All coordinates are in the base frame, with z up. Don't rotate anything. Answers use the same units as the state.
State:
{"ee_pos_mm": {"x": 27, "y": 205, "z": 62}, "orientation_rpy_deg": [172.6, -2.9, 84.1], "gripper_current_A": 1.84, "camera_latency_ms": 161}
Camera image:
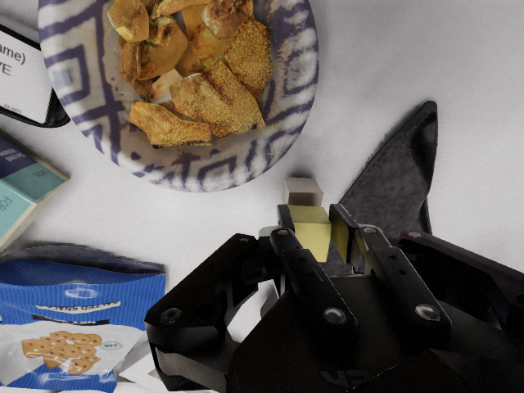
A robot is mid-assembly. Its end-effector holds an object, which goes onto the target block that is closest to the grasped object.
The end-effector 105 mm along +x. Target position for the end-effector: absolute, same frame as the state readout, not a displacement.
{"x": 132, "y": 205, "z": 62}
